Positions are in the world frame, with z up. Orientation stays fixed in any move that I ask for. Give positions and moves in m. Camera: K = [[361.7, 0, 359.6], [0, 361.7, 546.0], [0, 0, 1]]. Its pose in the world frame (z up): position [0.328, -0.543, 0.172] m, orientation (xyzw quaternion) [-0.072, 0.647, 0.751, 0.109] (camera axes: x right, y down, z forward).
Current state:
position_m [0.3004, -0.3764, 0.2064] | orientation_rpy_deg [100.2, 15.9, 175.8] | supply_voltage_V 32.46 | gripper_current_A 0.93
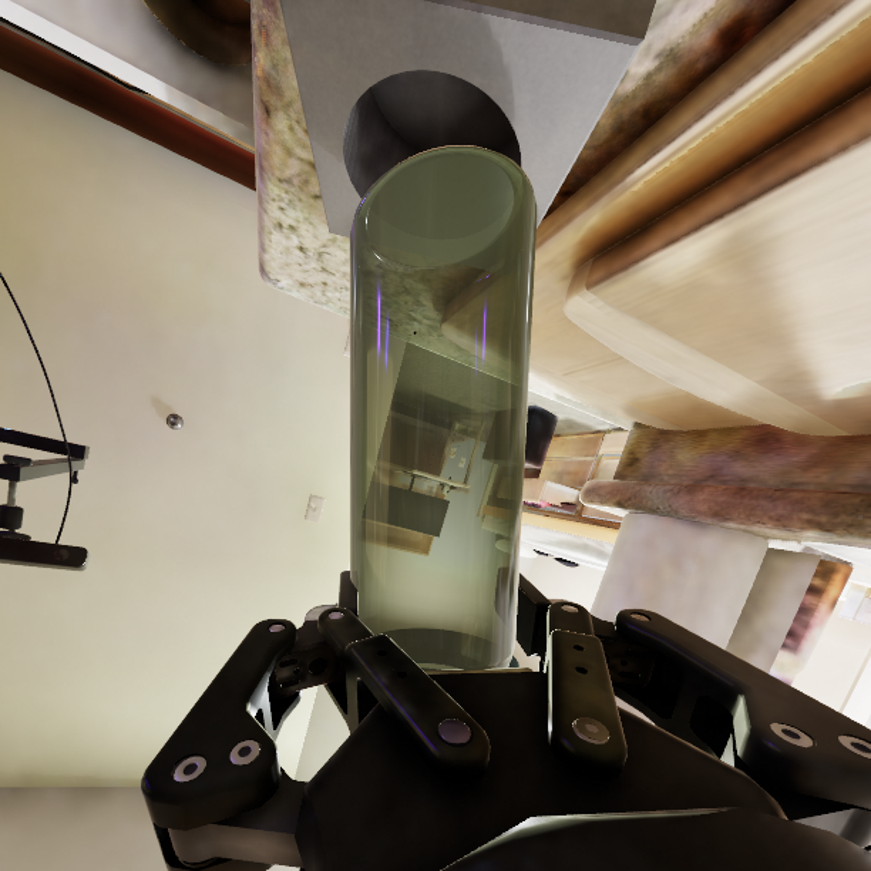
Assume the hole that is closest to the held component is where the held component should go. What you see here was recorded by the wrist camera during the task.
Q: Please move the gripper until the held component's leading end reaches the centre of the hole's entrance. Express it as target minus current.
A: [0.0088, 0.0066, -0.0192]
